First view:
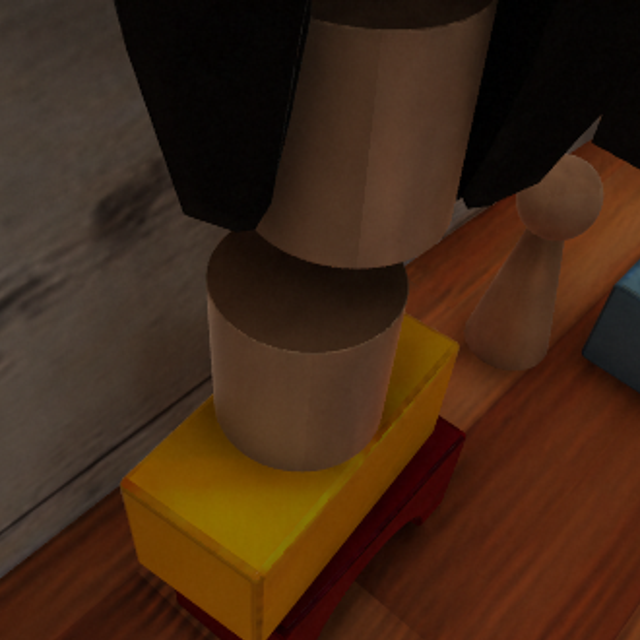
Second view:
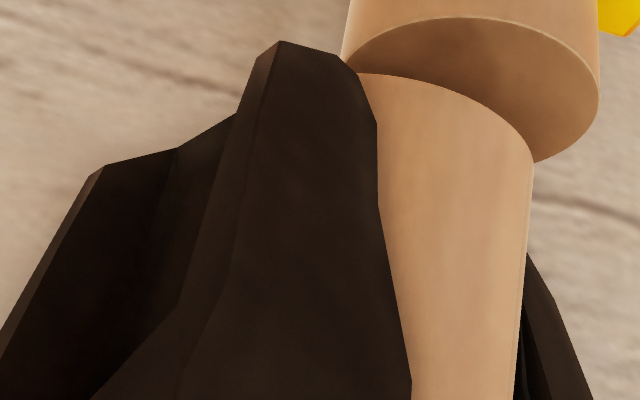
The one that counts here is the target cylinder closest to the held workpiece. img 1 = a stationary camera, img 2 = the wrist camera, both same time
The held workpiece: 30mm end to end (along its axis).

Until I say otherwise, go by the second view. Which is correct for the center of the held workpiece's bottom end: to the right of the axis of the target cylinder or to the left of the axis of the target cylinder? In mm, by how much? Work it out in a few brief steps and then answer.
Leading end at x=388, y=156, target cylinder at x=461, y=108
Gap along the axis ≈ 8.9 mm
Pushed straight on, it lands at x=399, y=88
Its miss has a component of 64.0 px to the left
Scale that way ≈ 9.19 px/mm
Offset = 64.0 / 9.19 = 7.0 mm
Final answer: Left, 7.0 mm

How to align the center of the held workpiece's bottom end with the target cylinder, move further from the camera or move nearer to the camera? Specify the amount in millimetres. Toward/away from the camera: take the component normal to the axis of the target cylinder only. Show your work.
The second view: leading end at x=388, y=156, target cylinder at x=461, y=108
The first view: leading end at x=347, y=200, target cylinder at x=308, y=275
Let g be the gap along the axis, d the offset away from the second view's camera, and s the offset to the right in the second view
s ≈ -7.0 mm
In the second view it looks 5.5 mm out along the axis: 0.81 g + 0.59 d + 0.03 s = 5.5
In the first view it looks 4.4 mm across the axis (right is positive): -0.95 d - 0.3 s = 4.4
Solving: g = 8.8 mm, d = -2.4 mm
Final answer: Further, 2.4 mm

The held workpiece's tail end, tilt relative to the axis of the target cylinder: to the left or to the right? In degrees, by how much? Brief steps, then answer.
Leading end at x=388, y=156
10 mm back along its center line: x=370, y=245
If it were straight, that would be at x=375, y=244
The difference has a component of 4.7 px to the left
At about 10.34 px/mm, that's 4.7 / 10.34 = 0.5 mm
Its tail end leans asin(0.5 / 10) = 3° that way, so its leading end points to the right
Final answer: Left, 3°

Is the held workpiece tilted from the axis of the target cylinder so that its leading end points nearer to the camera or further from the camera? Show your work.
Leading end at x=388, y=156
10 mm back along its center line: x=370, y=245
If it were straight, that would be at x=375, y=244
The difference has a component of 1.7 px further from the camera
At about 4.3 px/mm, that's 1.7 / 4.3 = 0.4 mm
Its tail end leans asin(0.4 / 10) = 2° that way, so its leading end points nearer to the camera
Final answer: Nearer
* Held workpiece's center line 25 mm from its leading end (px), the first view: x=363, y=14
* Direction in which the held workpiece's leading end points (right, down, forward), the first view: [-0.08, 0.63, 0.77]
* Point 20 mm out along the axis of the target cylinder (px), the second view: x=444, y=274
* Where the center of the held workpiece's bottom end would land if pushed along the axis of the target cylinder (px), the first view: x=341, y=249

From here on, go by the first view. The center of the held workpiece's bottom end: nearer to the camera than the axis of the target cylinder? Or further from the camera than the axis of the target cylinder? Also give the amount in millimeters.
Further, 6.0 mm

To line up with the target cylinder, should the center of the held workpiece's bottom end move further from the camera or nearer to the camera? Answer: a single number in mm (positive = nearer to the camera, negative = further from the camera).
6.0
